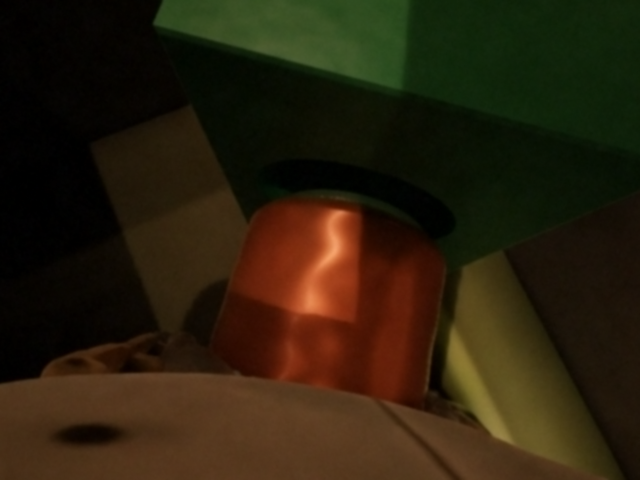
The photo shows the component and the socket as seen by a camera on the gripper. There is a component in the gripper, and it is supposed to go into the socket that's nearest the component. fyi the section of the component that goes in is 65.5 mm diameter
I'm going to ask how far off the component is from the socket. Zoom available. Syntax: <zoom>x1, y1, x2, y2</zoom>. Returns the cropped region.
<zoom>170, 40, 560, 430</zoom>
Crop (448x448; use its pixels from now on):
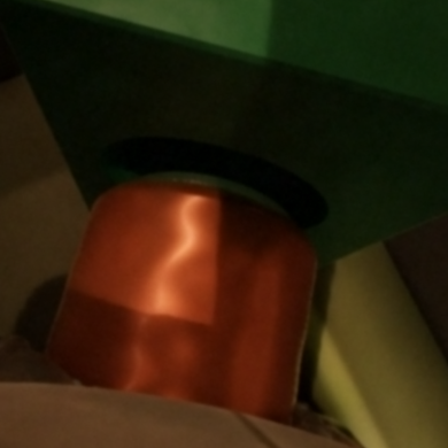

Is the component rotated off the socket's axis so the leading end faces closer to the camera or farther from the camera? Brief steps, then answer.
If it were straight, the component would be seen about 73° from end-on
It's seen about 68° from end-on
Its tail end leans 73 - 68 = 5° closer to the camera, so its leading end points farther from the camera
Final answer: Farther

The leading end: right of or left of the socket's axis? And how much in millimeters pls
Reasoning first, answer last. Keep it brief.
Leading end at [208, 210], socket at [210, 192]
Gap along the axis ≈ 4.4 mm
Pushed straight in, it lands at [212, 196]
Its miss has a component of 2.6 px right
Scale that way ≈ 3.4 px/mm
Offset = 2.6 / 3.4 = 0.8 mm
Final answer: Right, 0.8 mm
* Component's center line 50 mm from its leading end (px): [166, 382]
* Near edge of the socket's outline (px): [222, 146]
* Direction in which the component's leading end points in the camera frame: [0.25, -0.92, 0.31]
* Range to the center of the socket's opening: 14.1 cm
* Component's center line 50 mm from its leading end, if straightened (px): [164, 381]
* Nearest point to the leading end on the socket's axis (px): [206, 206]
